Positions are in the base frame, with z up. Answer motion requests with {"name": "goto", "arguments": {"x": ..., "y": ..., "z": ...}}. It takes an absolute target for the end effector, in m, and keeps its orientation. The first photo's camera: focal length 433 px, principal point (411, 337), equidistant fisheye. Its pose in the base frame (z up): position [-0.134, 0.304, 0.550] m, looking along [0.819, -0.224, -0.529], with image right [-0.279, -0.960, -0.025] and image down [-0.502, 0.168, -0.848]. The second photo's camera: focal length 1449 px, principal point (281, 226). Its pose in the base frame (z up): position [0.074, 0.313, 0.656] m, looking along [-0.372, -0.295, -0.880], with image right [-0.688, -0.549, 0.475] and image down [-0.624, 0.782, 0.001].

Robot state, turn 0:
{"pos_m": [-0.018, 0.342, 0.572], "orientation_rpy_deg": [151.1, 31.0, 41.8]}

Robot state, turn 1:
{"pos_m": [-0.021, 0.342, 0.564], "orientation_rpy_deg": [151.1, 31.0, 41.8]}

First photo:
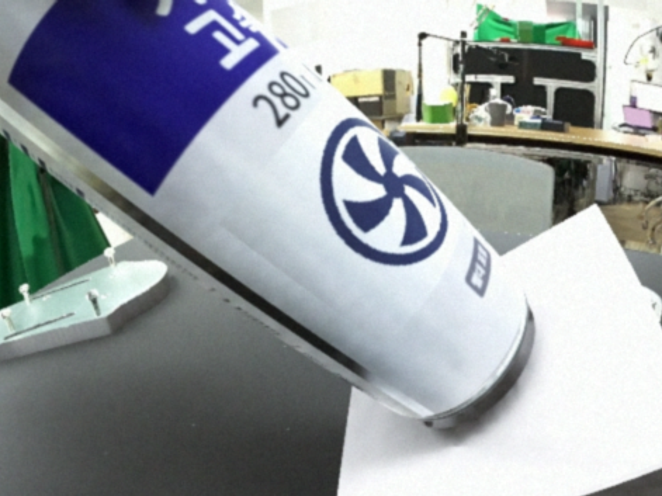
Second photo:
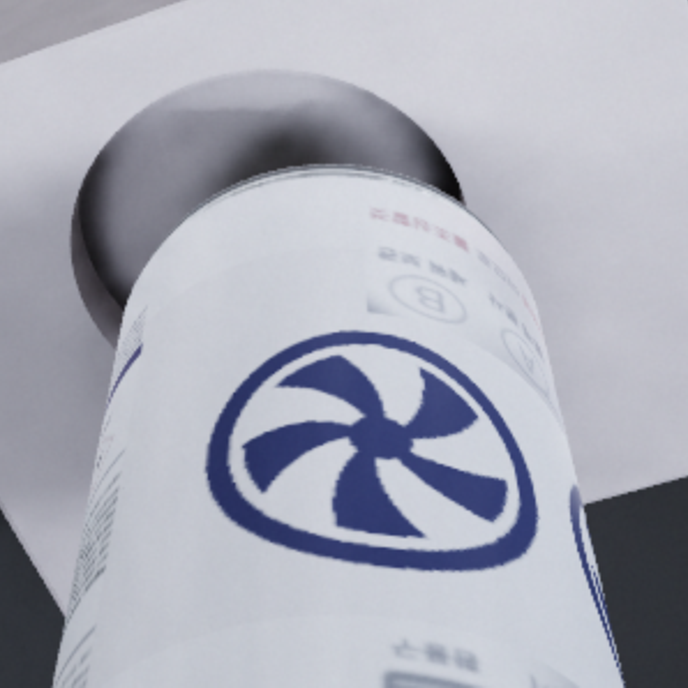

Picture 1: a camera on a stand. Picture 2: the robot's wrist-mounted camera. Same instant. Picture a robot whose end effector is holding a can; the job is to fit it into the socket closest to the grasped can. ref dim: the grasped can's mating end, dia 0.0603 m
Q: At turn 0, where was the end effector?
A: [-0.018, 0.342, 0.572]

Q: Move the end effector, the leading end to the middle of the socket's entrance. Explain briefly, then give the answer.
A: Now at [-0.021, 0.342, 0.564]
Move by [0.010, -0.007, -0.013]
x: -0.021 + 0.010 = -0.011
y: 0.342 - 0.007 = 0.335
z: 0.564 - 0.013 = 0.551
Answer: {"name": "goto", "arguments": {"x": -0.011, "y": 0.335, "z": 0.551}}

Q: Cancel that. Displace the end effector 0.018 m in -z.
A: {"name": "goto", "arguments": {"x": -0.021, "y": 0.342, "z": 0.546}}
